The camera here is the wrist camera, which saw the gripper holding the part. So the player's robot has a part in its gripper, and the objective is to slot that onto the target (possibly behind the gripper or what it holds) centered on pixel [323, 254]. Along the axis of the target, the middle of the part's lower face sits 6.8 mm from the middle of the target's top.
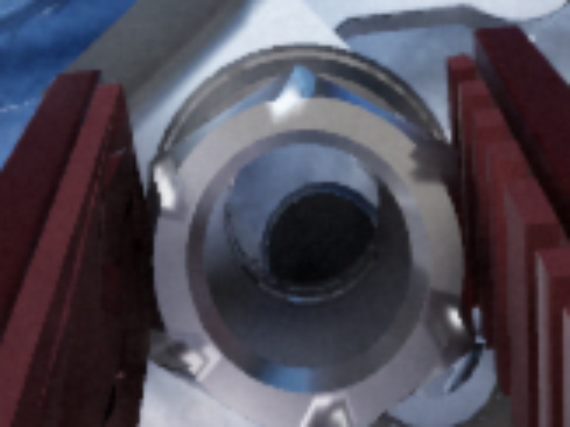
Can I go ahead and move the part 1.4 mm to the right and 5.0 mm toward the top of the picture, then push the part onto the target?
No. That move goes the wrong way. Swing the part's rear end 6 deg to the left and 10 deg toward the top of the picture, pivoting on its leading end. Move the part 1.4 mm to the right and 5.0 mm toward the bottom of the picture. Then push it straight on.

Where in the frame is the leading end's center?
(304, 202)

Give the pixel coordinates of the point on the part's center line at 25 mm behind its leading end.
(307, 256)

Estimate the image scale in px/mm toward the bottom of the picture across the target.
10.2

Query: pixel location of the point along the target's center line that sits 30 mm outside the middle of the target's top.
(293, 267)

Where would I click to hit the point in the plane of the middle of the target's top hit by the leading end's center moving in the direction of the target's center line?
(310, 203)

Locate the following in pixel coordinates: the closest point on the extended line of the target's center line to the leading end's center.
(318, 256)

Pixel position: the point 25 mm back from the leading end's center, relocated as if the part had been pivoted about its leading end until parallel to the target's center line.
(271, 192)
